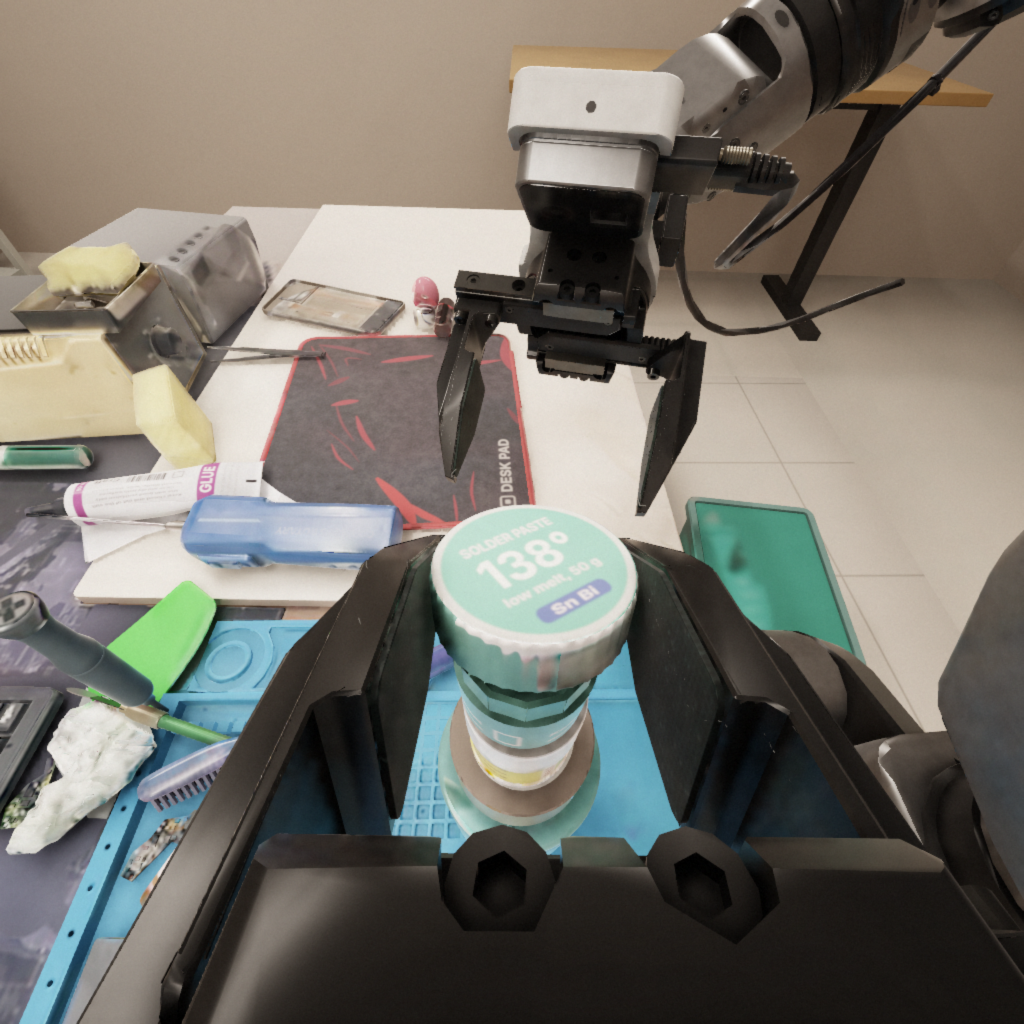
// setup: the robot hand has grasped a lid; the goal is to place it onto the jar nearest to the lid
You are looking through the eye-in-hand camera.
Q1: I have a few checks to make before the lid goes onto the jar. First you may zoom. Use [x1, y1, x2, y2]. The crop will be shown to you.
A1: [320, 500, 640, 820]
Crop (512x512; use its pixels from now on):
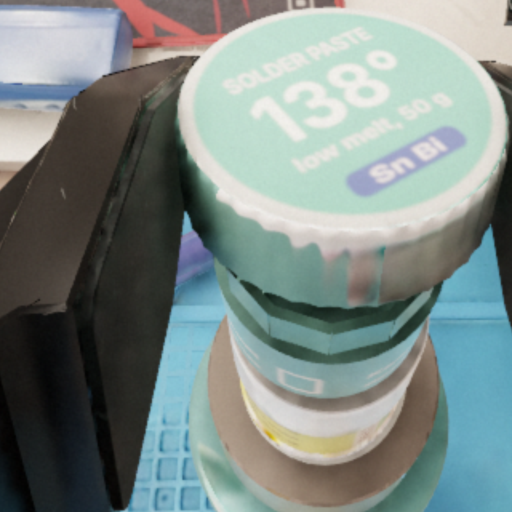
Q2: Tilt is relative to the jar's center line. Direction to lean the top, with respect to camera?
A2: Toward the camera.
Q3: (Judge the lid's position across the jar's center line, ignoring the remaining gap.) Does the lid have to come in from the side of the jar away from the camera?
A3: No
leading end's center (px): (337, 173)
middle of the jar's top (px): (332, 214)
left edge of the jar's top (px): (217, 200)
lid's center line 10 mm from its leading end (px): (341, 112)
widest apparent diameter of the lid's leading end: 313 px
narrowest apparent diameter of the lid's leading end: 235 px
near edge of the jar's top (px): (320, 334)
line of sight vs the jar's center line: 25 deg
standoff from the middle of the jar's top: 15.3 mm
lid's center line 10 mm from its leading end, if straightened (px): (341, 130)
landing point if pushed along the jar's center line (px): (331, 225)
